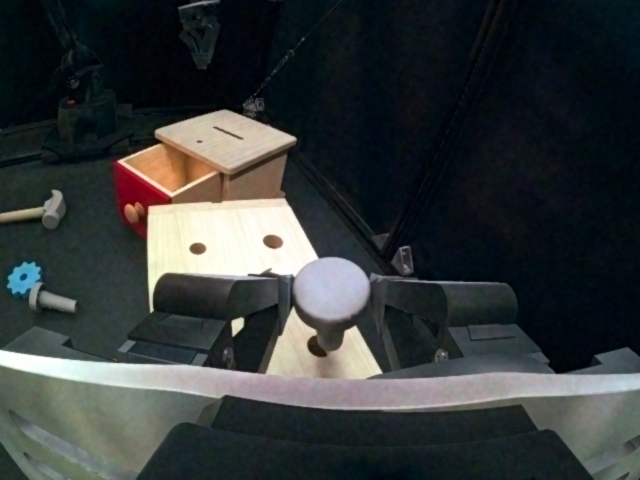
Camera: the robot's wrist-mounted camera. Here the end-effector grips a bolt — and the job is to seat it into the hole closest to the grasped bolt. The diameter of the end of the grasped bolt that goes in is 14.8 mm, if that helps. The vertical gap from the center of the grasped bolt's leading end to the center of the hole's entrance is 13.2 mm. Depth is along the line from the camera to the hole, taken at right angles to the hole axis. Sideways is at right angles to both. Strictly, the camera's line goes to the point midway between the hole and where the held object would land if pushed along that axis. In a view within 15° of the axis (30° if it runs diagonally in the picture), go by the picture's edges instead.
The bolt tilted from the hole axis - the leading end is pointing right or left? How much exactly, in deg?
Right, 11 degrees
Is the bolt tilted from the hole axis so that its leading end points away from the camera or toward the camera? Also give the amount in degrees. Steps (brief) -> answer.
Leading end at (330, 340)
50 mm back along its center line: (331, 292)
If it were straight, that would be at (360, 283)
The difference has a component of 17.7 px toward the camera
At about 1.59 px/mm, that's 17.7 / 1.59 = 11.1 mm
Its upper end leans asin(11.1 / 50) = 13° that way, so its leading end points away from the camera
Answer: Away, 13 degrees
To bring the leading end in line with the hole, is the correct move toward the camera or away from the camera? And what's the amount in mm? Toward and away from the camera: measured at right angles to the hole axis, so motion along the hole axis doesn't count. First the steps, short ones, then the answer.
Leading end at (330, 340), hole at (319, 346)
Gap along the axis ≈ 13.2 mm
Pushed straight in, it lands at (324, 351)
Its miss has a component of 2.5 px toward the camera
Scale that way ≈ 1.37 px/mm
Offset = 2.5 / 1.37 = 1.8 mm
Answer: Away, 1.8 mm
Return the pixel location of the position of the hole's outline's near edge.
(314, 355)
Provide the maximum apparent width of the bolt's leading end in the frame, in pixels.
25 px
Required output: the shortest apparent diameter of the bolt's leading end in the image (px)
23 px
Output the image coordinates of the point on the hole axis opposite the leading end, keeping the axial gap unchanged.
(325, 334)
